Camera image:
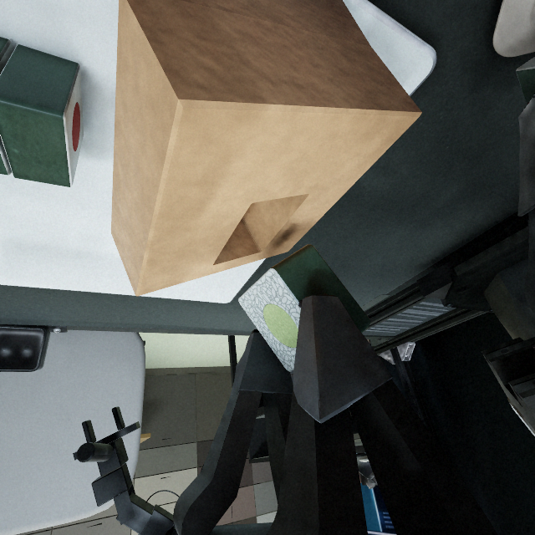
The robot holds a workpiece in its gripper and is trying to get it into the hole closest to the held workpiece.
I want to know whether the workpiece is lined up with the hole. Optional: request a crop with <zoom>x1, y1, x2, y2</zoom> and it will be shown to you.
<zoom>180, 160, 360, 340</zoom>
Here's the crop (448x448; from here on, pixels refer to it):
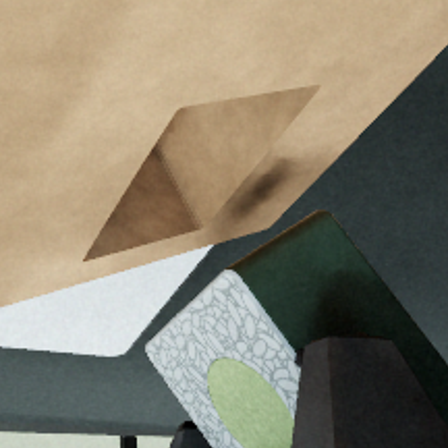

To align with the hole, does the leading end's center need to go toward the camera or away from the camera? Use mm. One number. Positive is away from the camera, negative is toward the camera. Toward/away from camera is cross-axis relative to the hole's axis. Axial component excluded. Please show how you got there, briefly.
Leading end at (226, 280), hole at (193, 180)
Gap along the axis ≈ 13.2 mm
Pushed straight in, it lands at (189, 210)
Its miss has a component of 24.9 px away from the camera
Scale that way ≈ 2.19 px/mm
Offset = 24.9 / 2.19 = 11.4 mm
=> -11.4

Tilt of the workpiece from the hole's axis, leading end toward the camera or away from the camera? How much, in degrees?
9° toward

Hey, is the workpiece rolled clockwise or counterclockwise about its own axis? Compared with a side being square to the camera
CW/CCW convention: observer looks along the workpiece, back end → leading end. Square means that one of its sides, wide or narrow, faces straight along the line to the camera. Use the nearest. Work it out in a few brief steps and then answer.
Across its leading end, its midline runs from (178, 312) to (270, 251)
Square to the camera, that would run from (173, 318) to (279, 242)
So it's rolled about 33° clockwise
=> Clockwise

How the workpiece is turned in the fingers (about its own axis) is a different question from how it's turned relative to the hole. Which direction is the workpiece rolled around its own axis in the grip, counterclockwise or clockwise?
Counterclockwise

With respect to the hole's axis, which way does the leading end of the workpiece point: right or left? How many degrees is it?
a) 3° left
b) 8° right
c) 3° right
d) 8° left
d

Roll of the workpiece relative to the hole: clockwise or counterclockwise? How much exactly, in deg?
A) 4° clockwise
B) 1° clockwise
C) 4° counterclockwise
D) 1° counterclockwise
C

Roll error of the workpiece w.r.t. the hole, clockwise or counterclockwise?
Counterclockwise

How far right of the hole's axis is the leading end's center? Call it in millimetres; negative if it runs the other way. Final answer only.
-2.6

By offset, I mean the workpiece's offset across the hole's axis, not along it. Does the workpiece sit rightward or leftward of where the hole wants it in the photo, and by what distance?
Leftward, 2.6 mm
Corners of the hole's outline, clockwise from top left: (176, 108), (325, 83), (204, 228), (80, 262)
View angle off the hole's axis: 69°
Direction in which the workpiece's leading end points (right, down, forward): [-0.58, -0.81, 0.10]
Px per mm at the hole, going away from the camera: 2.4
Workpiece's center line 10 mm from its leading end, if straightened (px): (255, 336)
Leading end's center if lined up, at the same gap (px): (233, 256)
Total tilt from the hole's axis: 12°
